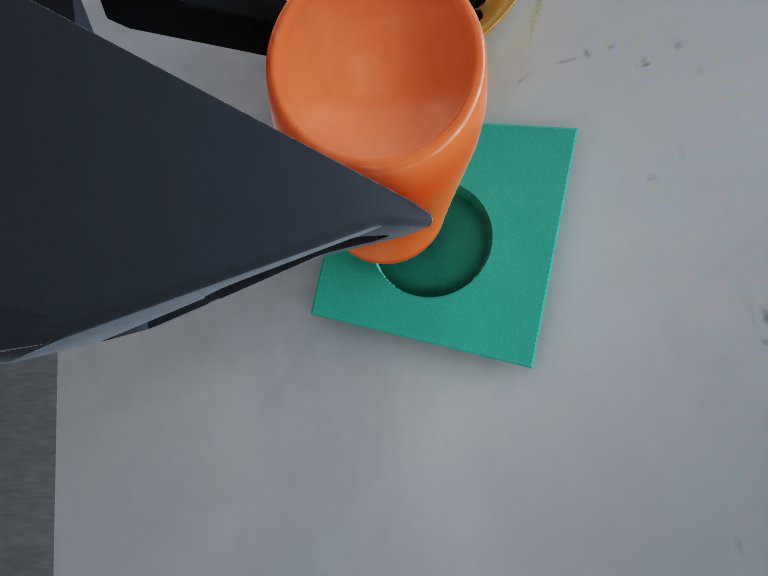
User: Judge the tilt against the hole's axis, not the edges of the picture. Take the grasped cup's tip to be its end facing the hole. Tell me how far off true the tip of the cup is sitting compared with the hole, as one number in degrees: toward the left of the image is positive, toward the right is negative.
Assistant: 8°
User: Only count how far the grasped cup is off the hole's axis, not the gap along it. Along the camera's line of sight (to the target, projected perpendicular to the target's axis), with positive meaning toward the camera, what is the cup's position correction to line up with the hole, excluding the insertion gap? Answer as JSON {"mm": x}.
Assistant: {"mm": 24}
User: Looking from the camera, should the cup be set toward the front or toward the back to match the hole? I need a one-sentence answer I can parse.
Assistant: It should be set toward the front.
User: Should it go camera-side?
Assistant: Yes.
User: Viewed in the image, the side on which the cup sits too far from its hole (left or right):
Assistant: Left
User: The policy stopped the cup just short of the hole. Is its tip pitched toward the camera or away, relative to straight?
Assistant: Its tip is pitched away from the camera.
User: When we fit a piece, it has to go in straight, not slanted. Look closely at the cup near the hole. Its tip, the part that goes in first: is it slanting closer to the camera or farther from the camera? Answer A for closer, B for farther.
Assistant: B
